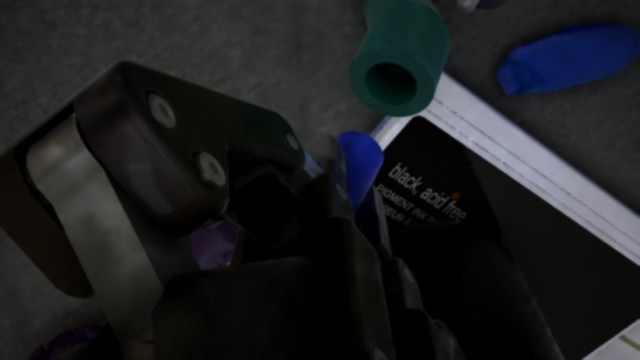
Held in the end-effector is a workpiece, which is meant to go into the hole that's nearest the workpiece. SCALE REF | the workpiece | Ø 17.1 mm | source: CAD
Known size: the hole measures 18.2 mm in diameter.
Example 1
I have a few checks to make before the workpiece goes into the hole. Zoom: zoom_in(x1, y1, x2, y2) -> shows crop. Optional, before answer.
zoom_in(300, 60, 470, 230)
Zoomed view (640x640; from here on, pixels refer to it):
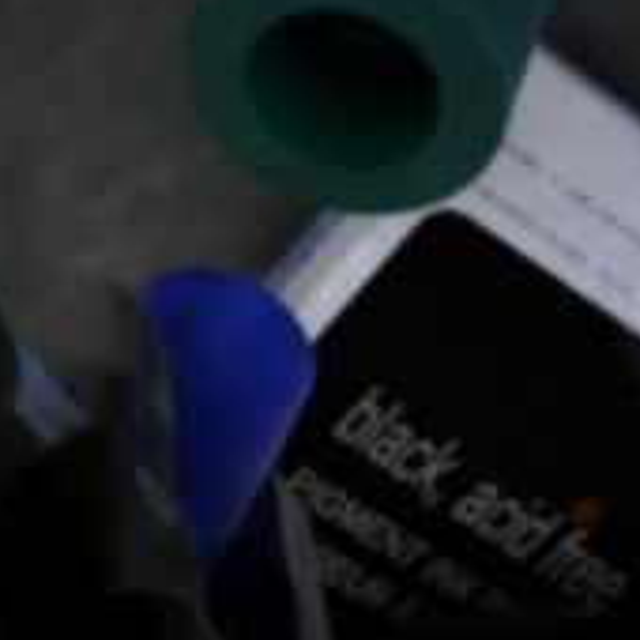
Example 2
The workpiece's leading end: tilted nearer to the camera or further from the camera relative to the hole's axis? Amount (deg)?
Further, 4°
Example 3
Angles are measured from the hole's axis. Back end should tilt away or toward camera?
away
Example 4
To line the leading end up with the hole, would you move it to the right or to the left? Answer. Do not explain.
Right
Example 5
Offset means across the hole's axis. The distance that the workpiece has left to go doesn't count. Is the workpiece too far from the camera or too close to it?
Too far from the camera, by 8.7 mm.
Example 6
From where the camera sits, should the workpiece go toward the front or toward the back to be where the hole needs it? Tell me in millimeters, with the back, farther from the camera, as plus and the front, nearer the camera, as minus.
-8.7 mm
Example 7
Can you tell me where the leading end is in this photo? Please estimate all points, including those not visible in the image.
[221, 344]
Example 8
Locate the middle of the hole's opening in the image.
[341, 92]
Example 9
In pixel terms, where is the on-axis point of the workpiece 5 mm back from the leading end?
[200, 381]
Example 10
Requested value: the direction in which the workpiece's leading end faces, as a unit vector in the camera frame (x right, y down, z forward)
[0.40, -0.66, 0.64]
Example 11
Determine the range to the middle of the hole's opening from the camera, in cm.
19.4 cm
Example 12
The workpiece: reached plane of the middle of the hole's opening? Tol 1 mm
No
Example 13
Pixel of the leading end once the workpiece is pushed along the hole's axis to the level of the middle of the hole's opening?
[302, 152]
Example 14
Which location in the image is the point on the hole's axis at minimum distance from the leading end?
[259, 286]
